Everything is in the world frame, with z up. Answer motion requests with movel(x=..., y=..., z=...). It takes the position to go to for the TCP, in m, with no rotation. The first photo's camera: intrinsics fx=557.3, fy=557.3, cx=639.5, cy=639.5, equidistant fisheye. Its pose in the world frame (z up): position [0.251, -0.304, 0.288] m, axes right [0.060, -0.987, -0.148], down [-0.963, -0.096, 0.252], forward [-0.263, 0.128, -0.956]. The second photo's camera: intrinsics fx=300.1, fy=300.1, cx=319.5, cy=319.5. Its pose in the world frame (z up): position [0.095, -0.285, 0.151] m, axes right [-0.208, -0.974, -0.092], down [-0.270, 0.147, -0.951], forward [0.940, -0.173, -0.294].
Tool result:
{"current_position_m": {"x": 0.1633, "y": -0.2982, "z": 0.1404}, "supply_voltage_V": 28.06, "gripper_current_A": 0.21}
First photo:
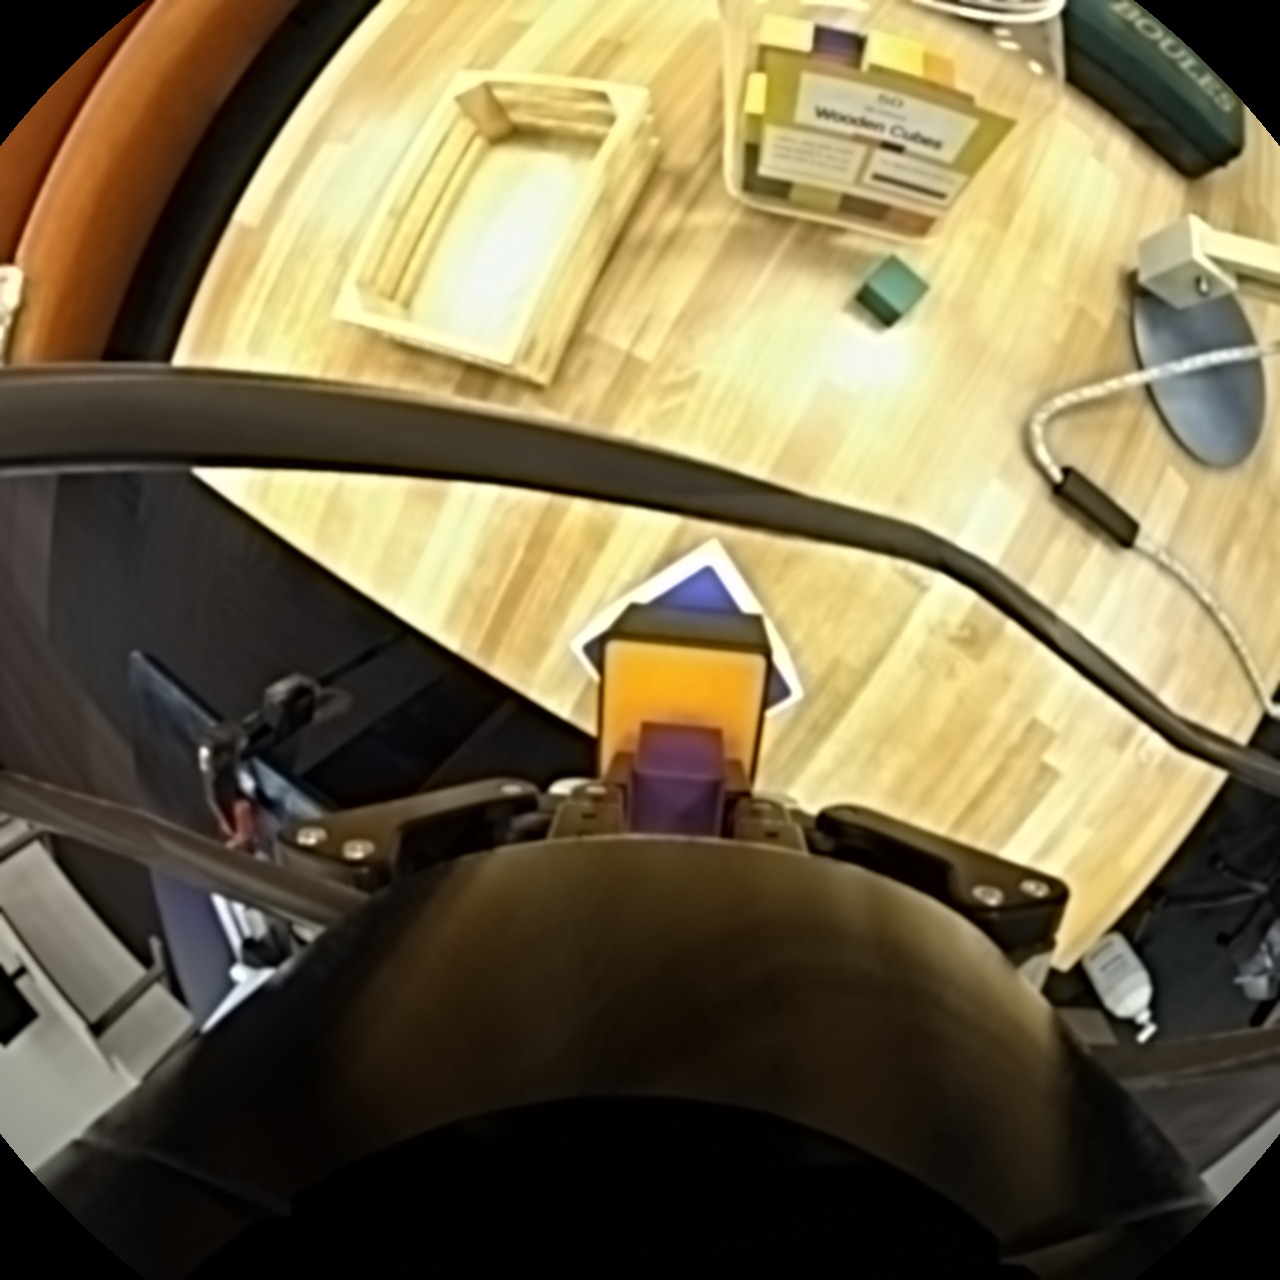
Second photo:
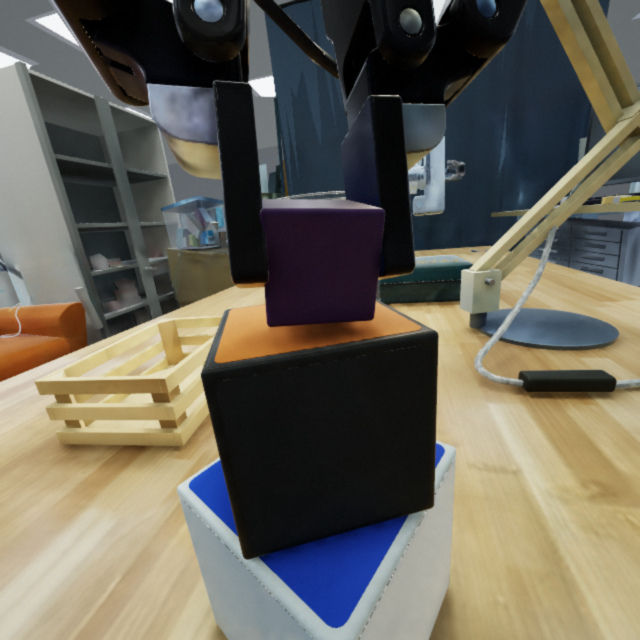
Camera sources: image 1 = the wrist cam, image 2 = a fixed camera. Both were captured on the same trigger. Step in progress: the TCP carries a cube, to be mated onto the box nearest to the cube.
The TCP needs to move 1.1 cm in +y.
movel(x=0.1633, y=-0.2872, z=0.1404)
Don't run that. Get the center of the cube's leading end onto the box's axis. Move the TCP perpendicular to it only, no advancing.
movel(x=0.1723, y=-0.2974, z=0.1404)
